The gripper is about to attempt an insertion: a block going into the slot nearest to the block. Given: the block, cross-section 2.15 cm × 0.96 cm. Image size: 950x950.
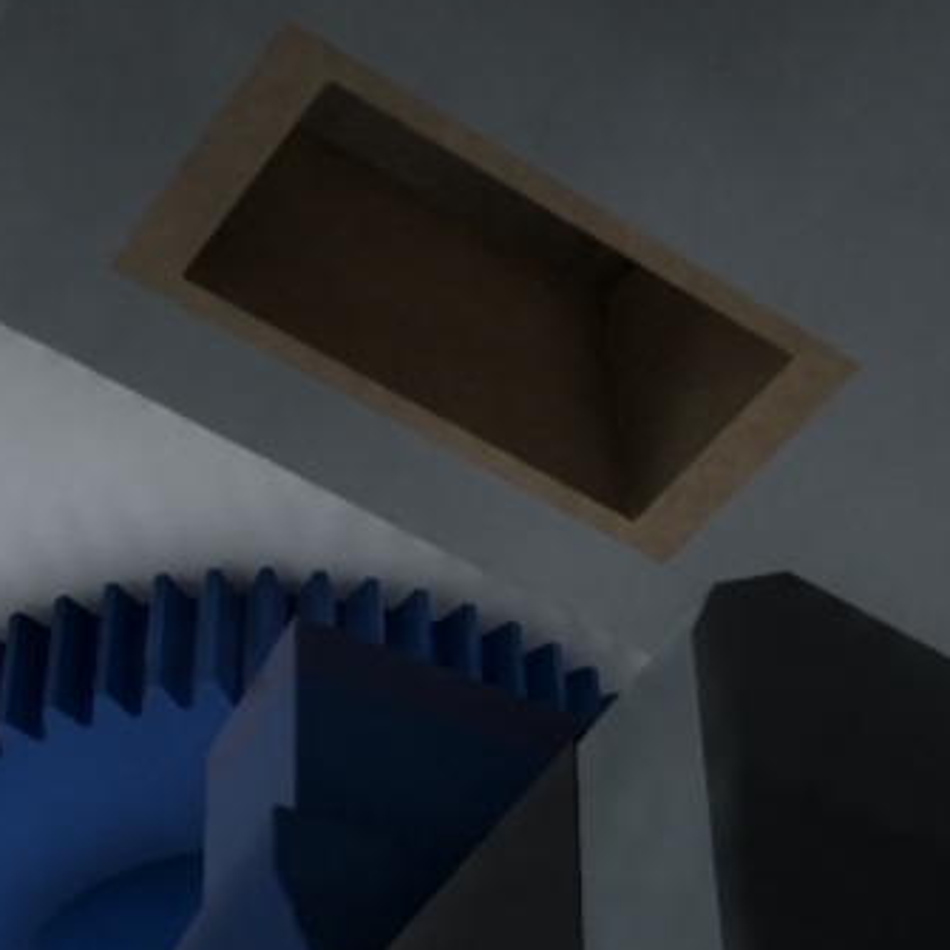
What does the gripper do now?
Turn the block 8° clockwise, as seen from its back end. Then push it straight in.

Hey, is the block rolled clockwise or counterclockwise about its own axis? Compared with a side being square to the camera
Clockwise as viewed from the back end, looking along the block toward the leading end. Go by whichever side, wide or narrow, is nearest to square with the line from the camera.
Clockwise

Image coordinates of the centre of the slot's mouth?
(493, 317)

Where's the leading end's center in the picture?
(514, 776)

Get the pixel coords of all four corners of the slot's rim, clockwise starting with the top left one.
(328, 78), (795, 356), (634, 522), (180, 276)

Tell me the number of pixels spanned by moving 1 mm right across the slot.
25.6

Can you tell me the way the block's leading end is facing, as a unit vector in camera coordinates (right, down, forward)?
[-0.04, -0.70, 0.71]

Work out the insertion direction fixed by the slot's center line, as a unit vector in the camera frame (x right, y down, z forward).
[-0.03, -0.71, 0.71]

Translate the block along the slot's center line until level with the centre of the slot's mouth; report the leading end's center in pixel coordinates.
(481, 323)
